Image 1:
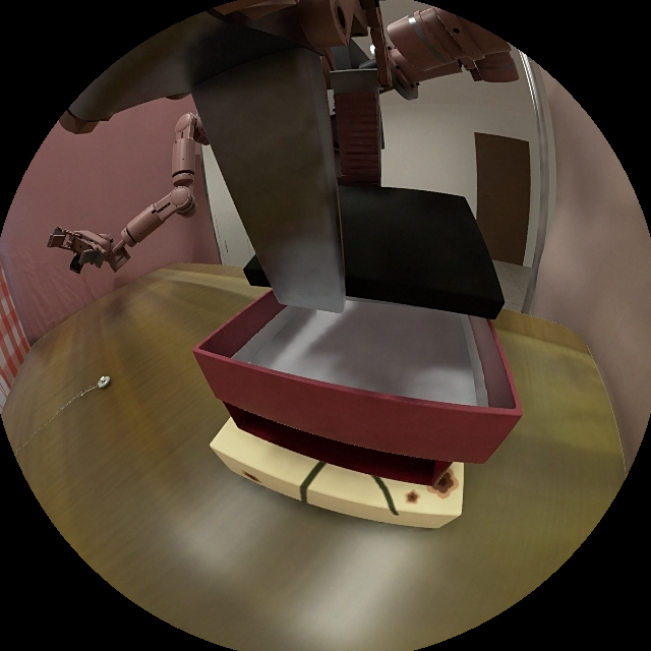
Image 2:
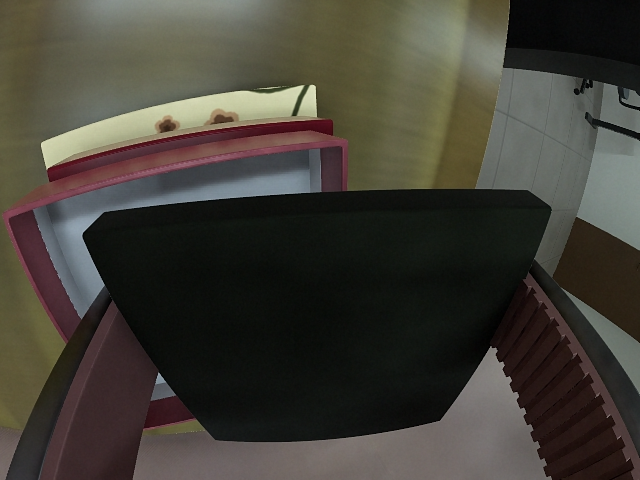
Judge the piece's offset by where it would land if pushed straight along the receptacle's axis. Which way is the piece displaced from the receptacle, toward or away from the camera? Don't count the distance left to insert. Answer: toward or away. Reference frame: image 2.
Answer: away

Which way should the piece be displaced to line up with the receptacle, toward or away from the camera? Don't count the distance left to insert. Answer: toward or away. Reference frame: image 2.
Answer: toward

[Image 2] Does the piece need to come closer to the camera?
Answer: Yes.

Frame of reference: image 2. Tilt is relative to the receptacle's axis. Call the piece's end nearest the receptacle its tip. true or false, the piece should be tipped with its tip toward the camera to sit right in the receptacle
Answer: false

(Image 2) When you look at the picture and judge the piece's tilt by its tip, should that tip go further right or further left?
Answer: The tip should go further left.

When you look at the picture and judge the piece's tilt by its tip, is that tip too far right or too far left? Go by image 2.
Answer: The tip is too far right.

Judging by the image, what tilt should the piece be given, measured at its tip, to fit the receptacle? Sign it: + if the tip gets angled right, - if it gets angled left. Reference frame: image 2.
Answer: -21°

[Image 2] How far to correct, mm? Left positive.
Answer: 25.3 mm
